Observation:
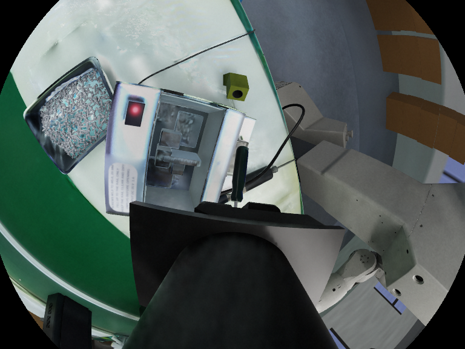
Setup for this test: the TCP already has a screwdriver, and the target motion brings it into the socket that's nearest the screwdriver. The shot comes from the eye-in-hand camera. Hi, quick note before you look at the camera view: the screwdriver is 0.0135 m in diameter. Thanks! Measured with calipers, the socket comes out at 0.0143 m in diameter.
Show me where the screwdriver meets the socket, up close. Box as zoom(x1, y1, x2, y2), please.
zoom(170, 60, 310, 200)
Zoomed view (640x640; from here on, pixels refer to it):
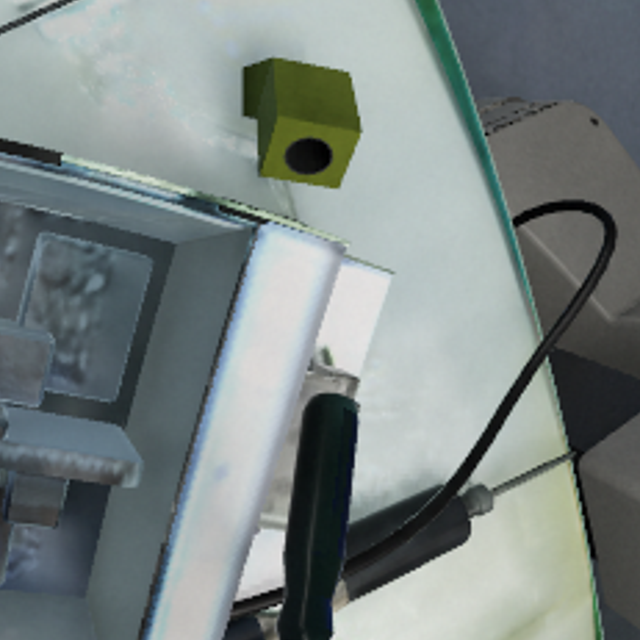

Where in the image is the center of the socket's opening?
(308, 156)

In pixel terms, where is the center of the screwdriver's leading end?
(332, 398)

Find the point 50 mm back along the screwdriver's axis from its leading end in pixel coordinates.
(307, 604)

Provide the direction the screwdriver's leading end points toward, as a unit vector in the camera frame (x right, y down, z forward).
[0.13, -0.95, 0.29]

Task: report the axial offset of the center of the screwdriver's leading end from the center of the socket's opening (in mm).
98.5 mm

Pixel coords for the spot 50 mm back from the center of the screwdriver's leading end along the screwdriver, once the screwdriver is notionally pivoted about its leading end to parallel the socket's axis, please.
(350, 596)

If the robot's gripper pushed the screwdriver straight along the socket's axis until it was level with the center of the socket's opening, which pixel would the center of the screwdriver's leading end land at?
(306, 148)

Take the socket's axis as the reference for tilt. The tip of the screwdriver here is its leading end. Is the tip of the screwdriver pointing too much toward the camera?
Yes

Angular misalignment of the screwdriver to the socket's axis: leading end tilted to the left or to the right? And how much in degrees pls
right, 11°

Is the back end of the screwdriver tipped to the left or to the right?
left
